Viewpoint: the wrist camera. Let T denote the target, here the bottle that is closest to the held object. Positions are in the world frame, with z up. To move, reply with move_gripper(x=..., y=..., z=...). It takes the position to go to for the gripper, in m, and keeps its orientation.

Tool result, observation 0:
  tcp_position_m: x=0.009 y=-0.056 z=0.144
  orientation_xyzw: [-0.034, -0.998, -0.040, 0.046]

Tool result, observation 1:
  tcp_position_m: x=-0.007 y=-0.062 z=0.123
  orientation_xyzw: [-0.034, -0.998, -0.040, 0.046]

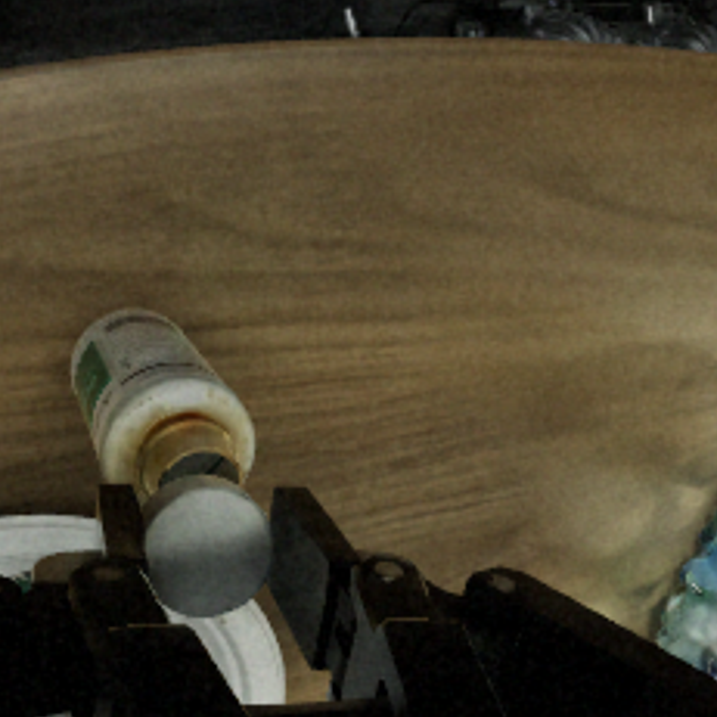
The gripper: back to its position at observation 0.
move_gripper(x=0.009, y=-0.056, z=0.144)
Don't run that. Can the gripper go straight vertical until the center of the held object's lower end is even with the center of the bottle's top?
move_gripper(x=-0.007, y=-0.062, z=0.091)
